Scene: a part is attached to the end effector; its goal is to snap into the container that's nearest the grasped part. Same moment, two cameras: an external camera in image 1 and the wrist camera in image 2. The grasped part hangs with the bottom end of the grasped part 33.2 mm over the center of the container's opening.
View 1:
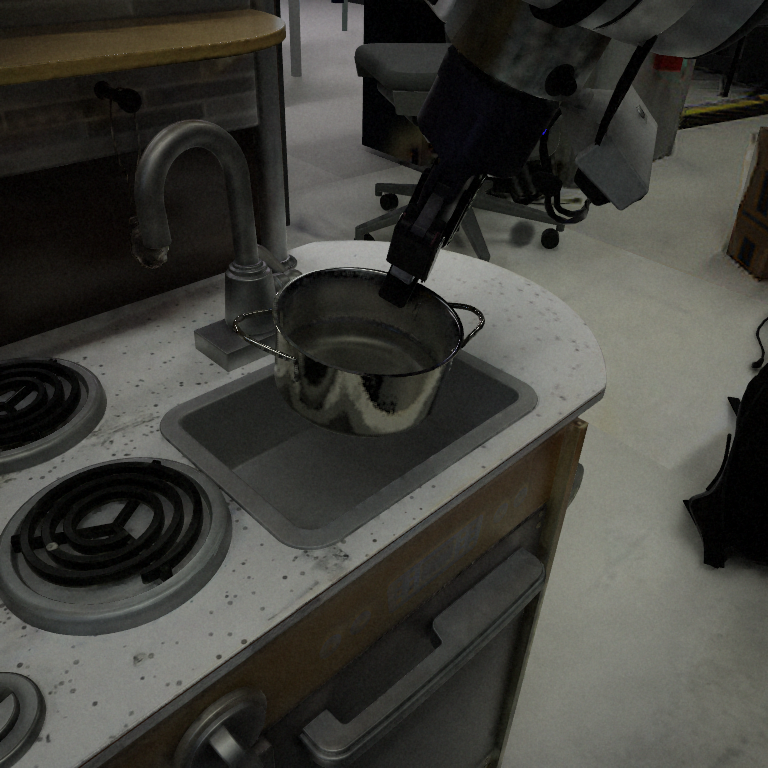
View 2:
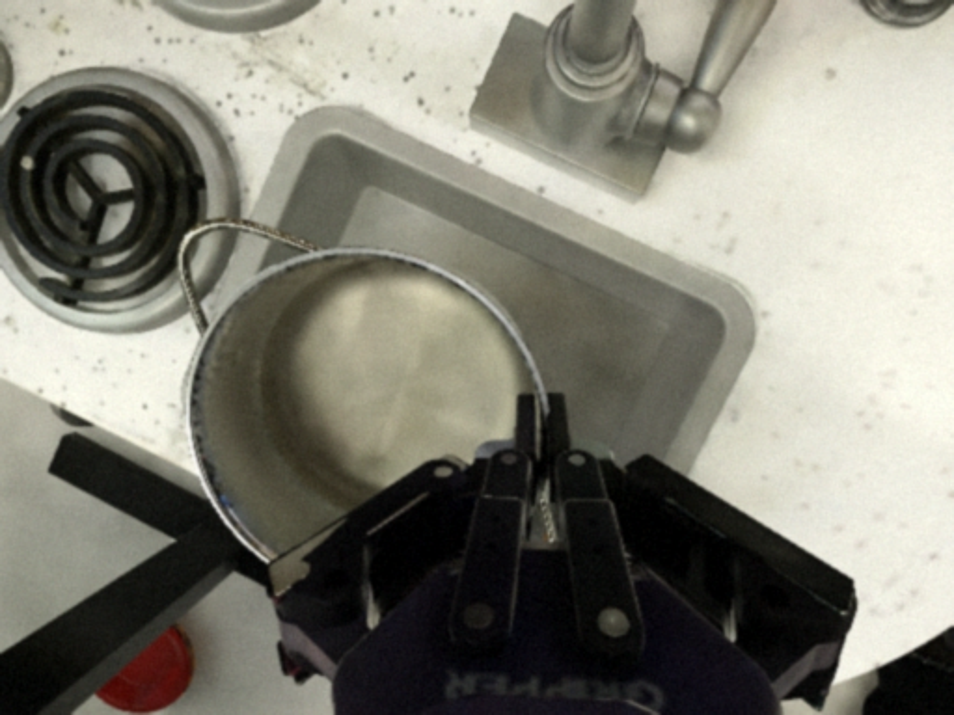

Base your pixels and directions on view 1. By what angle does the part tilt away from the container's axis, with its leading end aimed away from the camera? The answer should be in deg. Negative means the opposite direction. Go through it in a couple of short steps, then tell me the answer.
Leading end at x=356, y=387
50 mm back along its center line: x=366, y=330
If it were straight, that would be at x=357, y=327
The difference has a component of 2.8 px closer to the camera
At about 0.74 px/mm, that's 2.8 / 0.74 = 3.8 mm
Its rear end leans asin(3.8 / 50) = 4° that way, so its leading end points farther from the camera
Answer: 4
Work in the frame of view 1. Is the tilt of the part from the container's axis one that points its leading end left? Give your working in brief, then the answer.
Leading end at x=356, y=387
50 mm back along its center line: x=366, y=330
If it were straight, that would be at x=357, y=327
The difference has a component of 9.5 px right
At about 1.47 px/mm, that's 9.5 / 1.47 = 6.5 mm
Its rear end leans asin(6.5 / 50) = 7° that way, so its leading end points left
Answer: yes
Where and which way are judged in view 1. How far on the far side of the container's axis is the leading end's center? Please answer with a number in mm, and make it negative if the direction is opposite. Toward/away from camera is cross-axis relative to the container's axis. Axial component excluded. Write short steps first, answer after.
Leading end at x=356, y=387, container at x=356, y=406
Gap along the axis ≈ 33.2 mm
Pushed straight in, it lands at x=356, y=423
Its miss has a component of 17.4 px closer to the camera
Scale that way ≈ 0.79 px/mm
Offset = 17.4 / 0.79 = 22.0 mm
Answer: -22.0
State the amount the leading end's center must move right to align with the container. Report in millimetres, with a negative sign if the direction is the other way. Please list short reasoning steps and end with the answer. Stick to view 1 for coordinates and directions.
Leading end at x=356, y=387, container at x=356, y=406
Gap along the axis ≈ 33.2 mm
Pushed straight in, it lands at x=356, y=423
Its miss has a component of 0.3 px left
Scale that way ≈ 1.32 px/mm
Offset = 0.3 / 1.32 = 0.2 mm
Answer: 0.2
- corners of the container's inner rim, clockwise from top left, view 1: x=172, y=419, x=388, y=321, x=527, y=394, x=308, y=536
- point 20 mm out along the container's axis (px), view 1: x=357, y=385
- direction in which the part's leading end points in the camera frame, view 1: [-0.16, 0.77, 0.62]
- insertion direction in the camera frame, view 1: [-0.03, 0.82, 0.57]
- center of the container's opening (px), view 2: x=457, y=364
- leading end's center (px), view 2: x=404, y=387
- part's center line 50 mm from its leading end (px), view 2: x=373, y=424
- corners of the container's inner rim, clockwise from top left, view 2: x=319, y=124, x=738, y=317, x=592, y=599, x=200, y=407
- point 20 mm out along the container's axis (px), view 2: x=452, y=367
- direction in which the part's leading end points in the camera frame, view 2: [0.10, -0.22, 0.97]
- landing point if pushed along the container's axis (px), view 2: x=417, y=379
